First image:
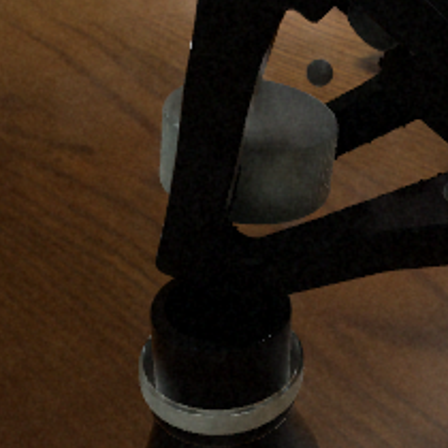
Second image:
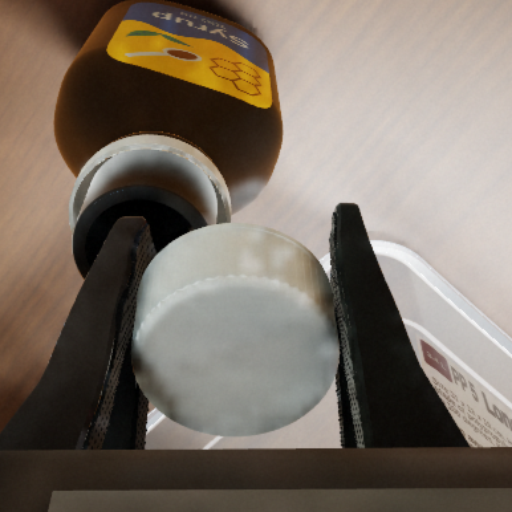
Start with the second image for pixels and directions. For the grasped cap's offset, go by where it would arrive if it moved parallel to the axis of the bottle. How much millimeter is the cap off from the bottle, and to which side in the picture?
16.1 mm to the right
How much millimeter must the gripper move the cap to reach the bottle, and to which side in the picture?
16.1 mm to the left
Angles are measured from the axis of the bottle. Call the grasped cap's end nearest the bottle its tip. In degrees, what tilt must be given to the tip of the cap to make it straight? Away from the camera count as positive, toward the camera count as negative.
+4°
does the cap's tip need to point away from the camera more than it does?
yes
